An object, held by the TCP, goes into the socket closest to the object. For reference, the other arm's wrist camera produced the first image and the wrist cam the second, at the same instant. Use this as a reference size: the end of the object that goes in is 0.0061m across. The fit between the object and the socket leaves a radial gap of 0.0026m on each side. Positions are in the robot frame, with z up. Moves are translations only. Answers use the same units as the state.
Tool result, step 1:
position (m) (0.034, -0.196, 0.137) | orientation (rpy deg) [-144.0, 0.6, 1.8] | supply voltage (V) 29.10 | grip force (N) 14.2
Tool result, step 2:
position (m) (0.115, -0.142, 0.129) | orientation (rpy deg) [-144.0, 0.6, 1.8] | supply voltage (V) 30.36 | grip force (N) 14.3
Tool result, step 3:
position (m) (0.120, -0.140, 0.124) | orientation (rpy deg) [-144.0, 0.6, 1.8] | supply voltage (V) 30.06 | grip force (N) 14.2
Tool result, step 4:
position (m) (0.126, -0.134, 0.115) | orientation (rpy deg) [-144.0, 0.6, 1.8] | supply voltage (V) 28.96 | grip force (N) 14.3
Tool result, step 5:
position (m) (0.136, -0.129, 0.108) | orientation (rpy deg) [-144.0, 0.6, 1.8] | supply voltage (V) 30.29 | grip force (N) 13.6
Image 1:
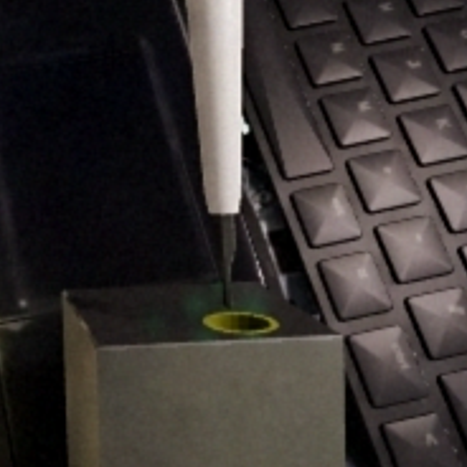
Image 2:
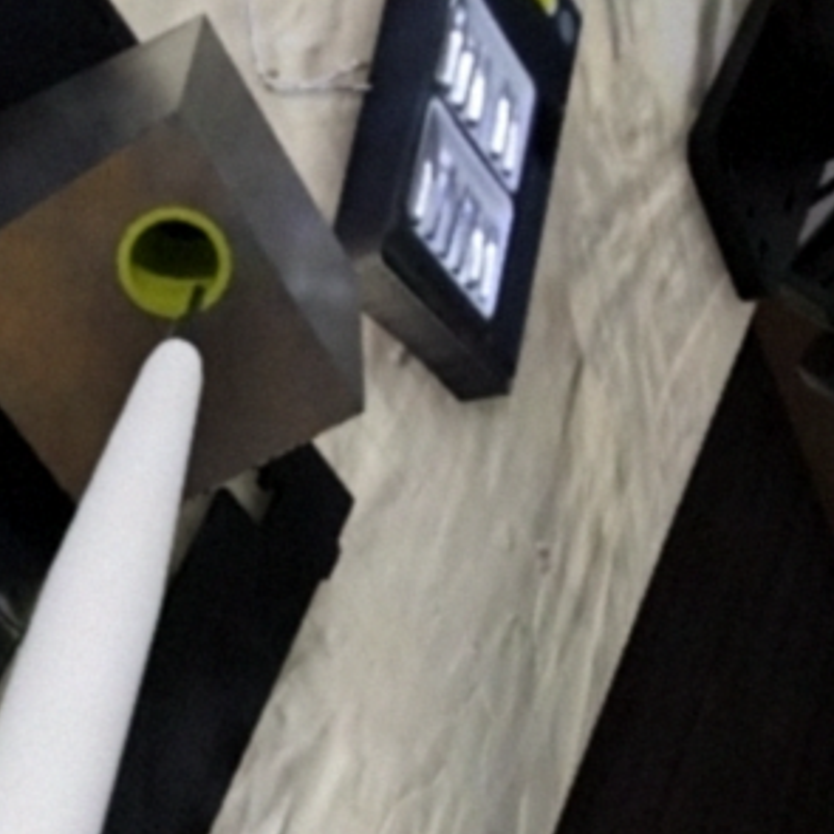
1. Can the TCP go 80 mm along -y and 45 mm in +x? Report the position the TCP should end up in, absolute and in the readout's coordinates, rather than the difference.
(0.181, -0.209, 0.108)
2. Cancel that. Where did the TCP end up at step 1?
(0.034, -0.196, 0.137)
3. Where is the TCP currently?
(0.136, -0.129, 0.108)
